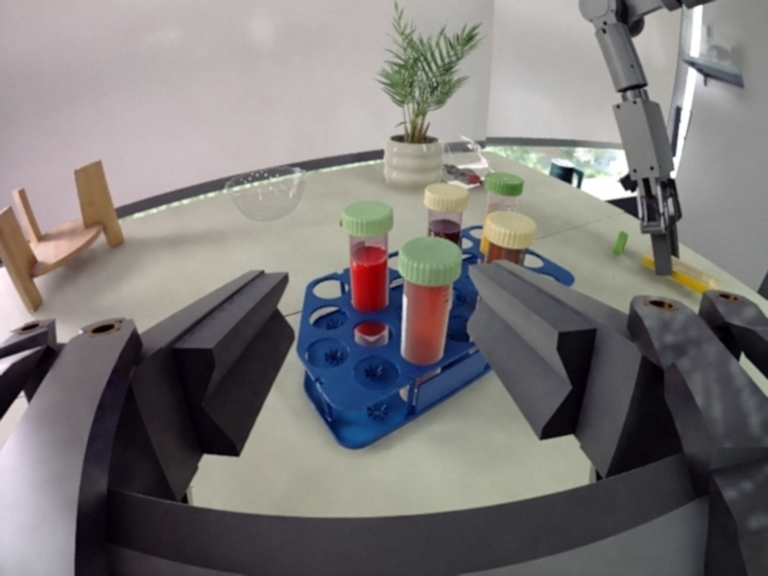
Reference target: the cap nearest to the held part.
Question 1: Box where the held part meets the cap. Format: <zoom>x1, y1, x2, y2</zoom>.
<zoom>600, 190, 710, 300</zoom>
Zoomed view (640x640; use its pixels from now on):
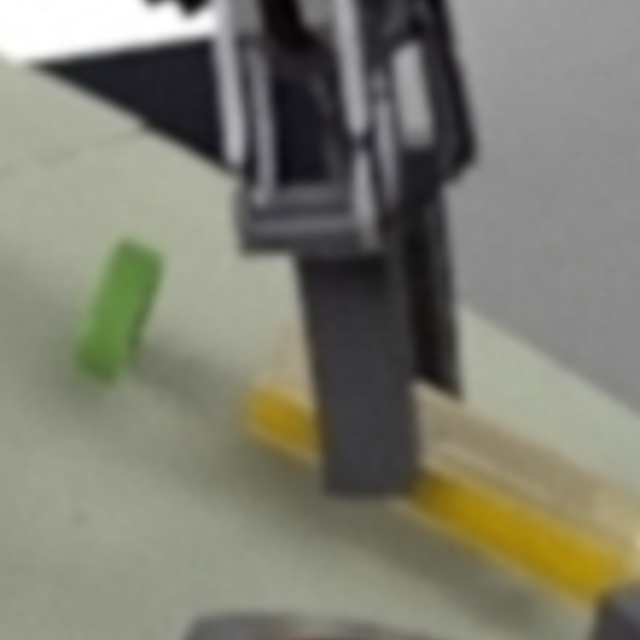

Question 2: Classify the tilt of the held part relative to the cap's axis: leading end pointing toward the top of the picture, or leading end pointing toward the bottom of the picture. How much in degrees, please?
down, 0.4°

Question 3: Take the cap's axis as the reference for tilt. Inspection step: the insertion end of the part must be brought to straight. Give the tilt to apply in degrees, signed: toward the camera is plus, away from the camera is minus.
11.9°

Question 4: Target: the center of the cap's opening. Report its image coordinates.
(140, 322)

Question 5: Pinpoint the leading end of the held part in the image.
(269, 375)

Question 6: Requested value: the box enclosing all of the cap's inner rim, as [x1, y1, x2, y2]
[118, 267, 161, 376]

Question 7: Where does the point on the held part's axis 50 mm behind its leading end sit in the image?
(450, 465)

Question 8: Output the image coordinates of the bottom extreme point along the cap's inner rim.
(118, 376)

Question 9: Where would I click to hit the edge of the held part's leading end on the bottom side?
(248, 429)

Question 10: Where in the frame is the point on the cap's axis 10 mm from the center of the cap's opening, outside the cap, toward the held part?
(176, 339)

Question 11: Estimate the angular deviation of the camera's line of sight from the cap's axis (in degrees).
86.2°

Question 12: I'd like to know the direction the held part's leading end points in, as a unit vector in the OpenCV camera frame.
[-0.55, -0.43, 0.71]

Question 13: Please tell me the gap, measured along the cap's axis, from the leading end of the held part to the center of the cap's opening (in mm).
34.7 mm

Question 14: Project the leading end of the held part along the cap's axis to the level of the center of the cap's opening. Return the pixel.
(143, 314)
